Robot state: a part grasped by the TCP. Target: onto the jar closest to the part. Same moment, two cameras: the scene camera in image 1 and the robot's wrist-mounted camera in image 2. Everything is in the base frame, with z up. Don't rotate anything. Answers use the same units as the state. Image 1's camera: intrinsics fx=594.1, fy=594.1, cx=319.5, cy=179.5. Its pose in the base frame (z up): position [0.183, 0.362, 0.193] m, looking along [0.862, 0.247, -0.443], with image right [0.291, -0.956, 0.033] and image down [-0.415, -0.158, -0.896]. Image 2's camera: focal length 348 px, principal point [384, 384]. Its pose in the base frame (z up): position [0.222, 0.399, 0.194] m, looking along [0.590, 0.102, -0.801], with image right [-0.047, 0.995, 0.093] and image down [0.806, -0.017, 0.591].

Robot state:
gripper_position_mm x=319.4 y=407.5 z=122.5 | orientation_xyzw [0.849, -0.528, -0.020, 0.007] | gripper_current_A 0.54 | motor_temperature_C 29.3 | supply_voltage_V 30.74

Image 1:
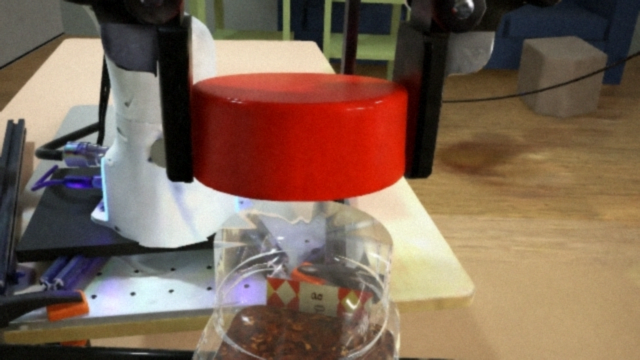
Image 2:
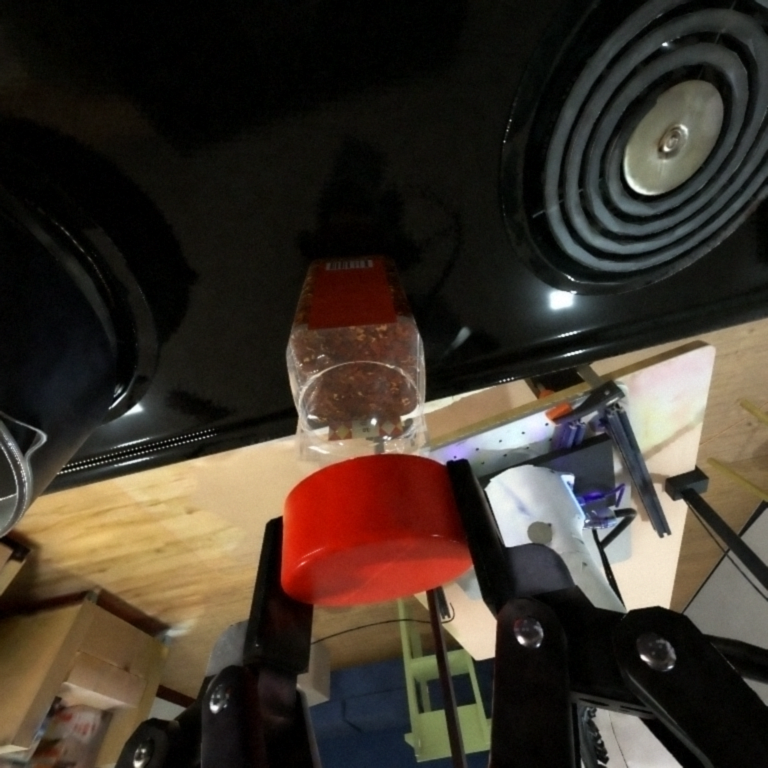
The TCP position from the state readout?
x=319.4 y=407.5 z=122.5
